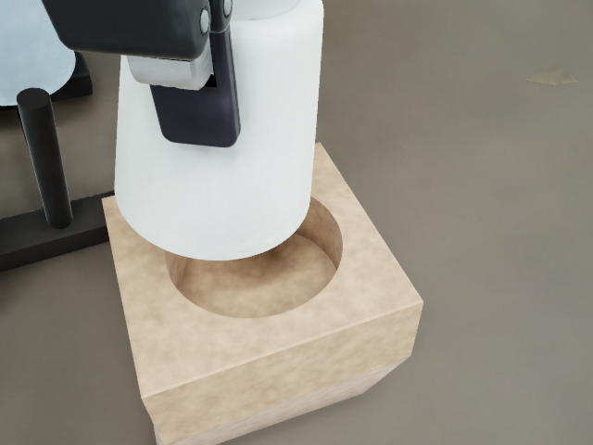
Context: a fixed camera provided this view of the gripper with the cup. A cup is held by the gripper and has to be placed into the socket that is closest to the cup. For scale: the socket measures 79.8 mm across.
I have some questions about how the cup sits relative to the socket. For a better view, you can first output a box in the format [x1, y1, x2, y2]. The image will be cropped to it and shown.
[60, 50, 420, 410]
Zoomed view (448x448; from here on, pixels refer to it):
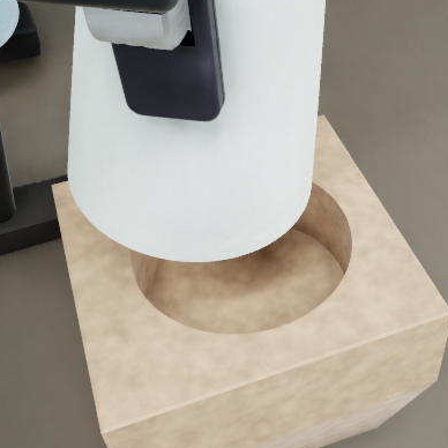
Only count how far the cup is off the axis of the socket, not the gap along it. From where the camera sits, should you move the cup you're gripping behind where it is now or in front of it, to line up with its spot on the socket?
Behind
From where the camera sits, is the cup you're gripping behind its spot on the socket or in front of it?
In front
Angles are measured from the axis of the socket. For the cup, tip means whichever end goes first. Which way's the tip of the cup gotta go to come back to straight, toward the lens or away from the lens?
Toward
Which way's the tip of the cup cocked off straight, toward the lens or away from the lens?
Away
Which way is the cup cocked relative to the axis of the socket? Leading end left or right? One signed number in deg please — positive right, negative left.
-9.7
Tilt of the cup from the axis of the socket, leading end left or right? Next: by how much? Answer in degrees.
9.7° left
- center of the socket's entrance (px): (241, 241)
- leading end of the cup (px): (193, 167)
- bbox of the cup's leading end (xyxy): [68, 91, 311, 262]
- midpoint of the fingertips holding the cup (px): (214, 40)
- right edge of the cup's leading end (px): (309, 165)
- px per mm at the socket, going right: 2.8
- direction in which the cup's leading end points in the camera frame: [-0.15, 0.66, 0.73]
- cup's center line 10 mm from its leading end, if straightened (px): (189, 144)
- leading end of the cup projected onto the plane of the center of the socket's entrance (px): (207, 249)
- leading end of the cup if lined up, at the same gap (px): (232, 159)
